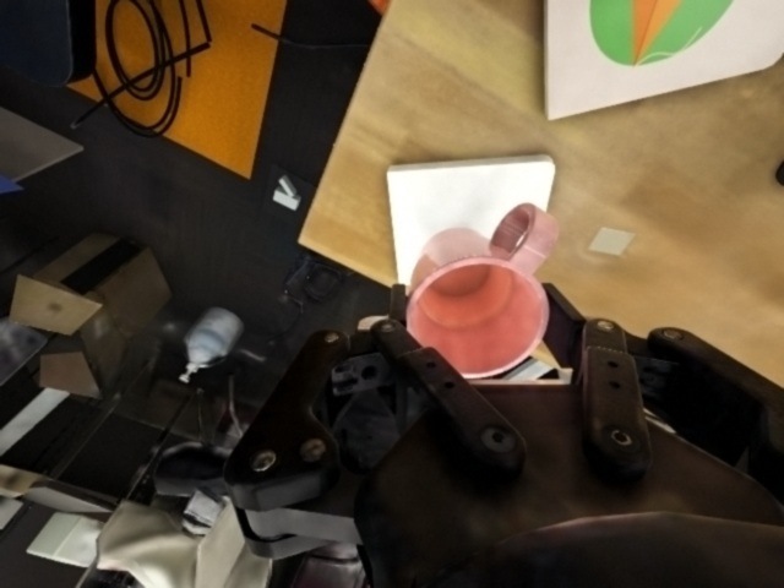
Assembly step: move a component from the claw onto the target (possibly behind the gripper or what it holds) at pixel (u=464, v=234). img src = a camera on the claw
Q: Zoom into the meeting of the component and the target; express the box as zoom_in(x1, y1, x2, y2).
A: zoom_in(320, 90, 710, 480)
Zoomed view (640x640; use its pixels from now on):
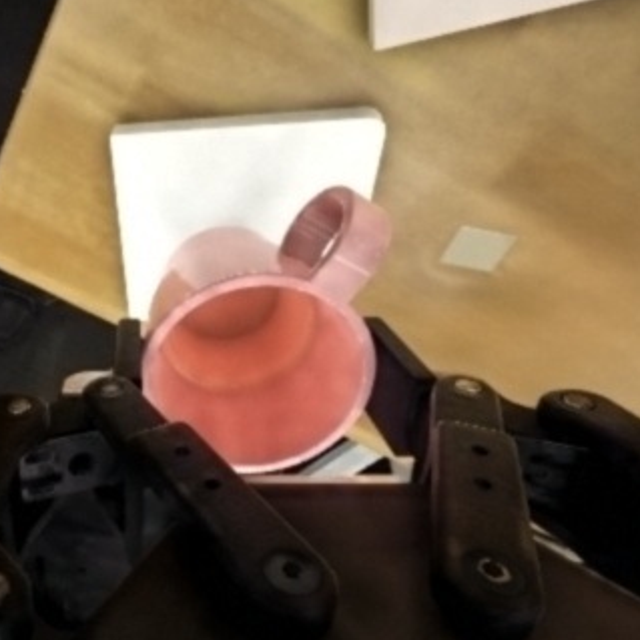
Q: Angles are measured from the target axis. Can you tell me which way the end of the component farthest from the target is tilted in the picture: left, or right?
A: Right
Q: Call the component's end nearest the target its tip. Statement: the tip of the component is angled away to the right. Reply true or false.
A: false
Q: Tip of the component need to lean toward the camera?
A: Yes
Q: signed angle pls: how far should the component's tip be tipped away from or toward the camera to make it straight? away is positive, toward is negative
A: -15°
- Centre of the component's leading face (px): [223, 287]
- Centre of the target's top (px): [236, 236]
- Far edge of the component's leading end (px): [223, 342]
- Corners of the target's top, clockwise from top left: [103, 130], [389, 117], [347, 324], [130, 320]
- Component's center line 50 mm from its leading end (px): [246, 354]
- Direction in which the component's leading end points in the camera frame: [0.03, -0.47, 0.88]
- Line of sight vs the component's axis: 24°
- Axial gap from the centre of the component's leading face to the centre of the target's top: 31.6 mm
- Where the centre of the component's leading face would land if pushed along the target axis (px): [225, 239]
